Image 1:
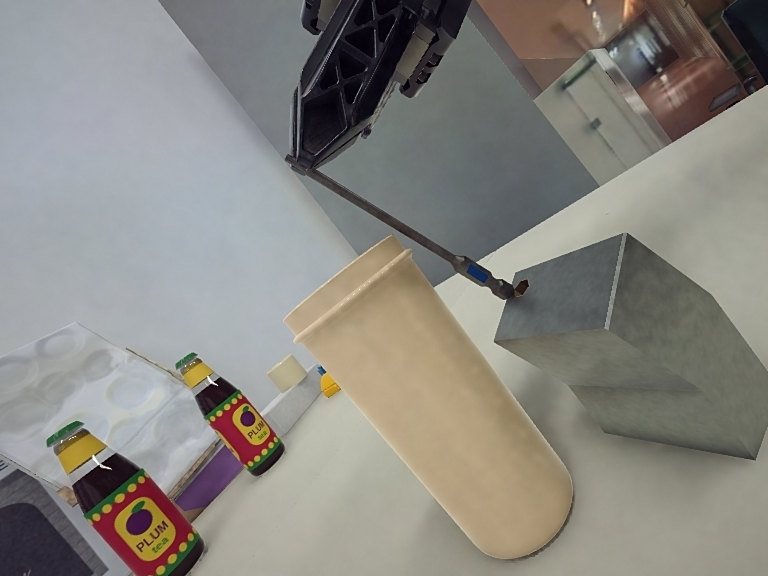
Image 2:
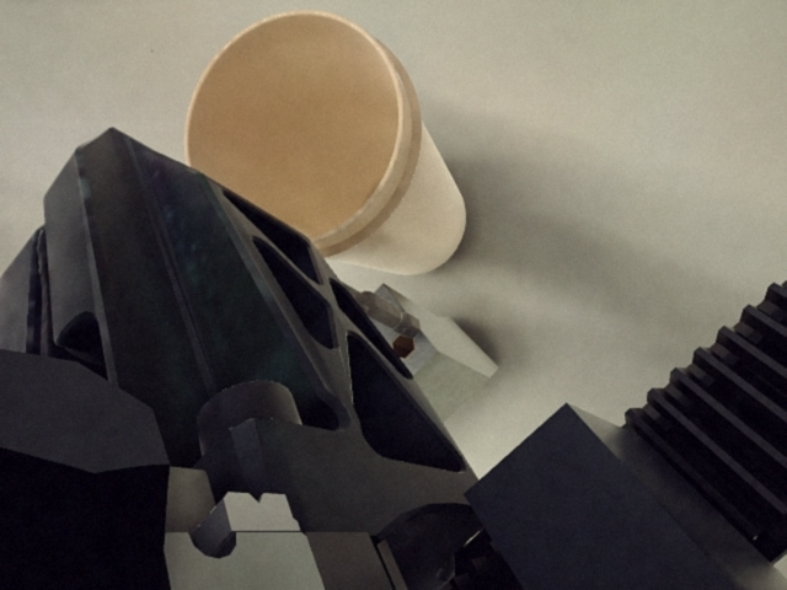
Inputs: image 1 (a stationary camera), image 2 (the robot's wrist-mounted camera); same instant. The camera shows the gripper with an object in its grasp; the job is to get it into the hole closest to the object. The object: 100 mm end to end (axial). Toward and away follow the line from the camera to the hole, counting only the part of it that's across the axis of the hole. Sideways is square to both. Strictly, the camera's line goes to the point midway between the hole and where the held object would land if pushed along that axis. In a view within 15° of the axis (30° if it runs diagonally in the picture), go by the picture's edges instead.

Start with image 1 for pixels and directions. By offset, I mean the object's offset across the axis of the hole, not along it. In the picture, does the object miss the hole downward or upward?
It misses downward in the picture.

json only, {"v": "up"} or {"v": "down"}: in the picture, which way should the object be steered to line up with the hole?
{"v": "up"}

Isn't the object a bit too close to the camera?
No
